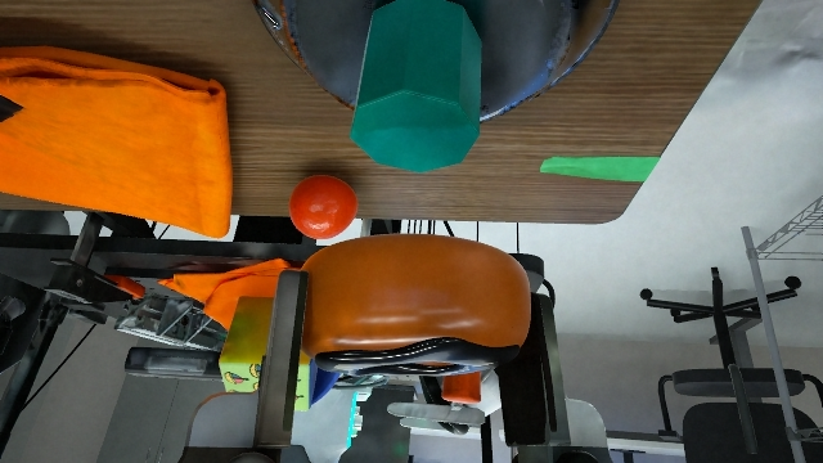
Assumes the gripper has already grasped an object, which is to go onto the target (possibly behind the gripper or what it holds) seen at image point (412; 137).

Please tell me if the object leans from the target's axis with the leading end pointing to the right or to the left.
Left
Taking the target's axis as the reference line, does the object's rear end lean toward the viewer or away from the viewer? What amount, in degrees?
3.9° away
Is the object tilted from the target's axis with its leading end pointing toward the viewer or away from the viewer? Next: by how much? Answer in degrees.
3.9° toward
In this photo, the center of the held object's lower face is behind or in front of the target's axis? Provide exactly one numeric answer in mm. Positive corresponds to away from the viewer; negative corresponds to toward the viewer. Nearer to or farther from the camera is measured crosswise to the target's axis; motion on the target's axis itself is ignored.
3.9
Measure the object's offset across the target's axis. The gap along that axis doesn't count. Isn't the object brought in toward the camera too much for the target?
No
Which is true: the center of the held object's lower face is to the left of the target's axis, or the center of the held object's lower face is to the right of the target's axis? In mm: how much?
3.7 mm right
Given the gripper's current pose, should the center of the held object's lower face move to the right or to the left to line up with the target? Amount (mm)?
3.7 mm left
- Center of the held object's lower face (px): (413, 264)
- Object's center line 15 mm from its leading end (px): (412, 318)
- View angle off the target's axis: 52.8°
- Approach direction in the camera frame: [0.08, -0.90, 0.43]
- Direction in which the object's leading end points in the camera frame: [0.02, -0.93, 0.37]
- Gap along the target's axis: 40.0 mm
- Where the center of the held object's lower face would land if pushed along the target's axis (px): (423, 146)
